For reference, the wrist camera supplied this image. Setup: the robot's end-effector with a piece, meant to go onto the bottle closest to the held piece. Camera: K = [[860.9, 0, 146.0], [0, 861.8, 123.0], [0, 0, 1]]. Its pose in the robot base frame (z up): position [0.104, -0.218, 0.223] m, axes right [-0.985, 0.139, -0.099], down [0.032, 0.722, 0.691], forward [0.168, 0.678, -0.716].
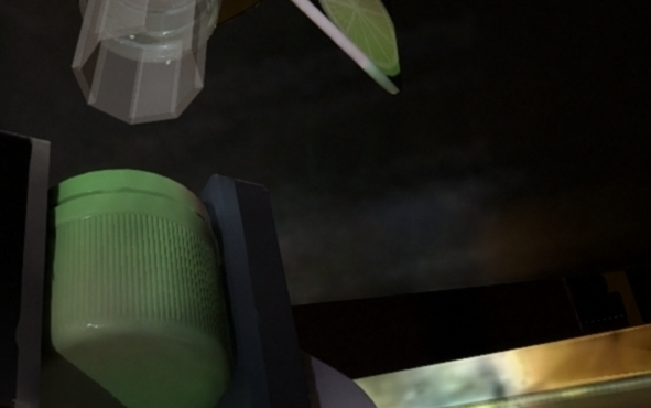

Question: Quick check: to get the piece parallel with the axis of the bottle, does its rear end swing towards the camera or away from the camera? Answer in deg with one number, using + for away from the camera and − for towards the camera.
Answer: 3

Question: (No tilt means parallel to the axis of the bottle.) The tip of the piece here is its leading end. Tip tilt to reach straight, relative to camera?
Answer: 3° toward the camera.

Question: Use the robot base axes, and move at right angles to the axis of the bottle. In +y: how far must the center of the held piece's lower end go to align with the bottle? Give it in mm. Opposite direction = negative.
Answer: -0.2

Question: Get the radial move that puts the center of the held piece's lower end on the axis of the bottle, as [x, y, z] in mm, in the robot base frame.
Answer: [0.5, -0.2, 0.0]

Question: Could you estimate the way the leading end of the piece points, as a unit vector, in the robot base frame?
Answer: [0.16, 0.01, -0.99]

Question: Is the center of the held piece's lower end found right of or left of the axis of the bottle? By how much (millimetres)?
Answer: Right, 0.6 mm

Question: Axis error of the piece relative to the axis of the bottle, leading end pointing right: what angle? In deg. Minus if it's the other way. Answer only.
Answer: -9

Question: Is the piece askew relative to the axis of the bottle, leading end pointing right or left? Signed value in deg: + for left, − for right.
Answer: 9

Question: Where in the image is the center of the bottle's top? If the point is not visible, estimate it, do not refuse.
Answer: (137, 77)

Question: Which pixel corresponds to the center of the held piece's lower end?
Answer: (116, 235)

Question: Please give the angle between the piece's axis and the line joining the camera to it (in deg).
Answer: 50°

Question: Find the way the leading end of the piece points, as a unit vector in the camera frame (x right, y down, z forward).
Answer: [-0.06, -0.67, 0.74]

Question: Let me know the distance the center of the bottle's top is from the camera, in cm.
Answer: 13.5 cm

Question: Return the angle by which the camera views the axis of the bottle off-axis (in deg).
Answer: 41°

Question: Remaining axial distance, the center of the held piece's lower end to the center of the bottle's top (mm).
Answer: 31.3 mm

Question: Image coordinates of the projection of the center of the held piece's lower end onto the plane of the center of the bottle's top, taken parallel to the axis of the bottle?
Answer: (140, 78)

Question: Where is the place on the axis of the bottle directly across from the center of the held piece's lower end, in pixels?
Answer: (111, 234)

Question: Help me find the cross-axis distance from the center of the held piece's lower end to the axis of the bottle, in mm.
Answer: 0.6 mm
